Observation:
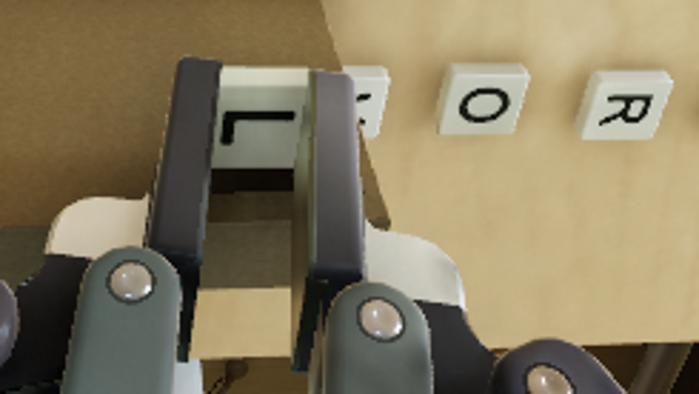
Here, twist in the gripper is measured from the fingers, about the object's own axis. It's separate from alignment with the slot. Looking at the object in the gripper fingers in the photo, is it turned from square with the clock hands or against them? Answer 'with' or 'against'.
against
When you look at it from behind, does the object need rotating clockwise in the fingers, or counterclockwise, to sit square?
clockwise
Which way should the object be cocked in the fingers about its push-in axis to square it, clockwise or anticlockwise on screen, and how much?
clockwise, 9°
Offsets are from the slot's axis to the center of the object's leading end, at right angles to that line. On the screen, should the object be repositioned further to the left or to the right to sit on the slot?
It should be repositioned further to the left.
